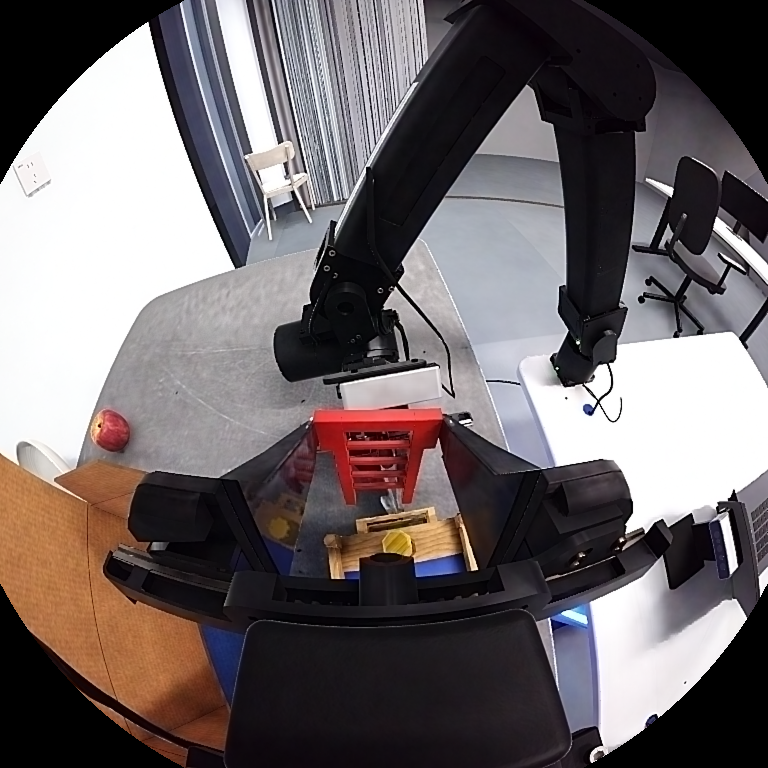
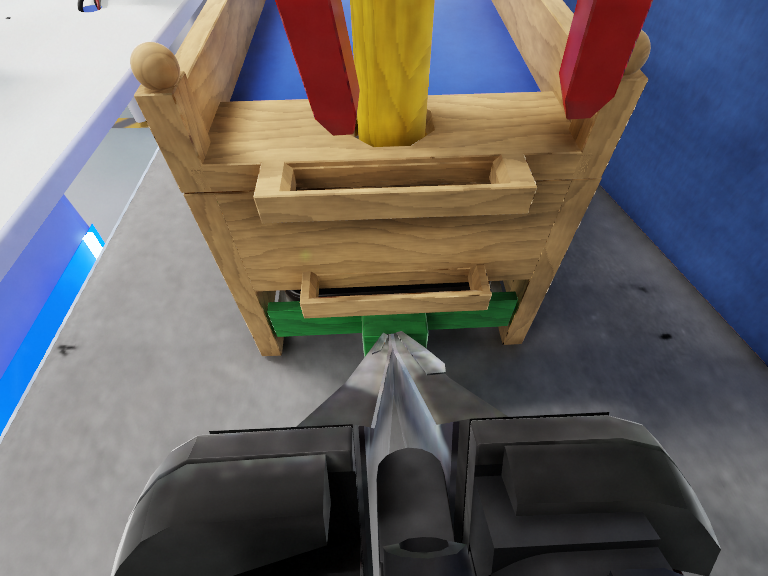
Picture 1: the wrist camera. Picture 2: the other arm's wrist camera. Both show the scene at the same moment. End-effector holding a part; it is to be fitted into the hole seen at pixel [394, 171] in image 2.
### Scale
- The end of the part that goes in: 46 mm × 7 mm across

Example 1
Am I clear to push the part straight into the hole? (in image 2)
Not yet. Tilt the part's back end 6° right and 10° farther from the camera, pivoting on its leading end. Turn it 6° counterclockwise, as seen from its back end. Shift the part 11.3 mm left and 12.2 mm farther from the camera. Then slide it straight in.
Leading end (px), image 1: (378, 502)
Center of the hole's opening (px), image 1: (396, 522)
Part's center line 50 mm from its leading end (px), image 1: (378, 470)
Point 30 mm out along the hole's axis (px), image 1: (393, 516)
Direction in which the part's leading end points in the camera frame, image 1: [-0.01, 0.71, 0.71]
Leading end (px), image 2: (456, 120)
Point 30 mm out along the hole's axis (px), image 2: (396, 25)
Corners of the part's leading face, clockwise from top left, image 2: (332, 119), (589, 100), (595, 120), (329, 138)
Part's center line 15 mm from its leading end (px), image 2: (458, 32)
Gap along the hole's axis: 20.1 mm
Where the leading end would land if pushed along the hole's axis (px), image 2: (444, 210)
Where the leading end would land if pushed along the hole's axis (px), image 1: (381, 507)
